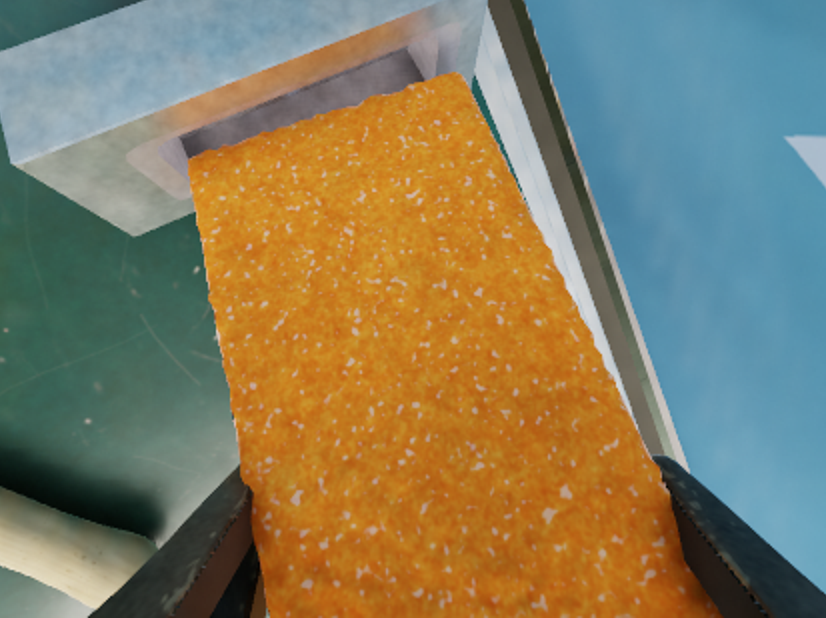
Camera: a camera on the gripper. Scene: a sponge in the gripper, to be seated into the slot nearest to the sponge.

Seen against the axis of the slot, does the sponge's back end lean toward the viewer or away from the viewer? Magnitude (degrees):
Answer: 5° toward
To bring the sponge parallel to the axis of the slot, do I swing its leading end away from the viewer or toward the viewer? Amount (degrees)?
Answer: 5° toward
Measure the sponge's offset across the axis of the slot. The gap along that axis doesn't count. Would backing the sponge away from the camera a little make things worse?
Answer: Yes
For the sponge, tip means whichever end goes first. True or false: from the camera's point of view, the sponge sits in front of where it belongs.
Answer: False
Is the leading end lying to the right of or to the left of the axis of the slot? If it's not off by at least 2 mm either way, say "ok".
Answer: Right
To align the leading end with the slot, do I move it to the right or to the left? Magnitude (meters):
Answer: 0.0031 m left
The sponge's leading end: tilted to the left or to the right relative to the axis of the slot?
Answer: Right
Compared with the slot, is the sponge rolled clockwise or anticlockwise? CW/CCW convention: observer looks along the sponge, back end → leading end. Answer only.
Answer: Anticlockwise
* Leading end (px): (333, 133)
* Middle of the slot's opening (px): (311, 115)
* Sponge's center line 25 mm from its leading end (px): (361, 217)
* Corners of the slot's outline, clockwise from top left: (150, 146), (438, 32), (434, 91), (195, 190)
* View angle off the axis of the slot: 56°
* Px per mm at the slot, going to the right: 4.0
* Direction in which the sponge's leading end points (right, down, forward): [-0.32, -0.87, 0.38]
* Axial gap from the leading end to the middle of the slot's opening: 0.0059 m
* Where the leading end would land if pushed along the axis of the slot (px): (324, 115)
